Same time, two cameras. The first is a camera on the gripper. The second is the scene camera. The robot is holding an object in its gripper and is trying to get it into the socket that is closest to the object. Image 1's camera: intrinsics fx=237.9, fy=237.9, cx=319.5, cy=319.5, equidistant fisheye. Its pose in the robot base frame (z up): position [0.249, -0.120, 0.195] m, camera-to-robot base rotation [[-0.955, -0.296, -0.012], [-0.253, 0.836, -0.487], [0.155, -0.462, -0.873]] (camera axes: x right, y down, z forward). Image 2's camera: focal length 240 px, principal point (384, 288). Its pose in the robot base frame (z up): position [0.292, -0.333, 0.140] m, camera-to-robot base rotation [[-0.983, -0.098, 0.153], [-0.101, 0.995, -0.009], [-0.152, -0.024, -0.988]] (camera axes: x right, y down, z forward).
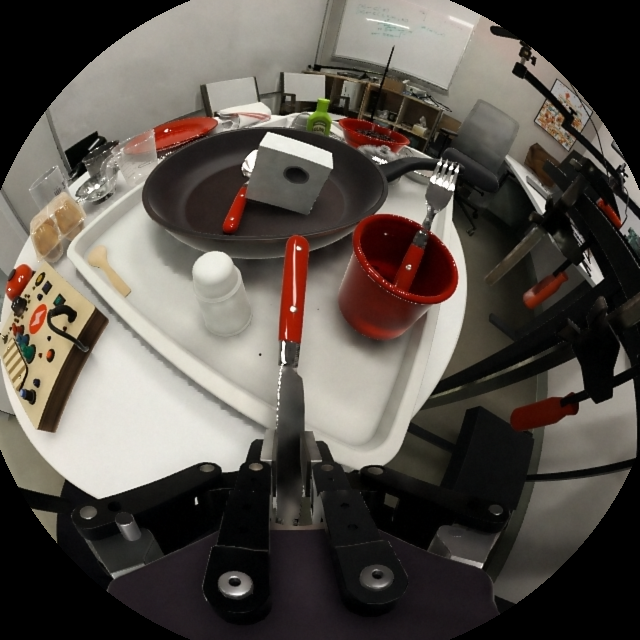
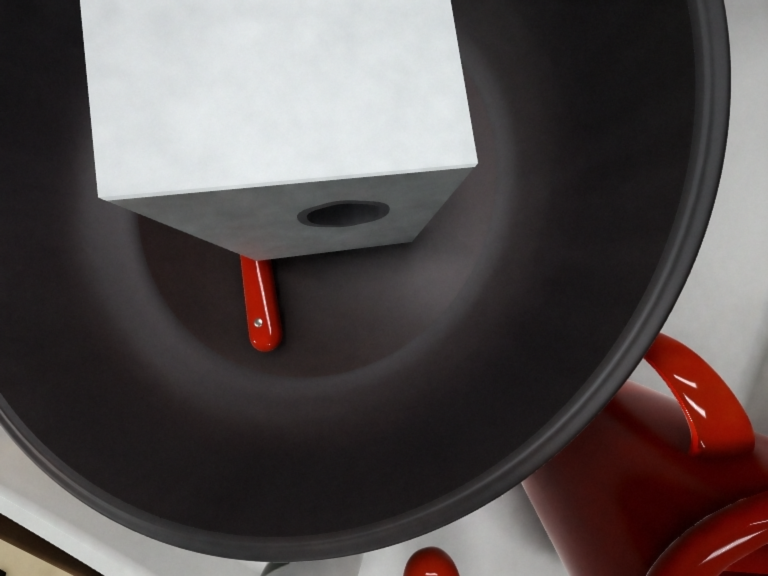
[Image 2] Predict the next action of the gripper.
Tilt the object's tail end 2 degrees closer to the camera, pivoting on its leading end. Shift the object 10.2 mm left. Then guide it straight in.
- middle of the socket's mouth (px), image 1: (296, 175)
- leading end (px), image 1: (298, 237)
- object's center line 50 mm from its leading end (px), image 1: (293, 290)
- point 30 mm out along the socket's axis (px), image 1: (293, 188)
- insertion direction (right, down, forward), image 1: [0.01, -0.88, 0.47]
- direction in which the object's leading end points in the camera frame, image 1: [0.01, -0.90, 0.44]
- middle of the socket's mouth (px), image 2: (344, 215)
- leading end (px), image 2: (427, 554)
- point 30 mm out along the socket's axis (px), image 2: (357, 308)
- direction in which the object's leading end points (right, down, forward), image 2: [-0.15, -0.99, 0.01]
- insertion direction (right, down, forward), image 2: [-0.14, -0.99, 0.05]
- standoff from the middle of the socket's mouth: 104.9 mm
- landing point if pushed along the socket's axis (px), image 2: (376, 209)
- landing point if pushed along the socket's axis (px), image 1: (305, 176)
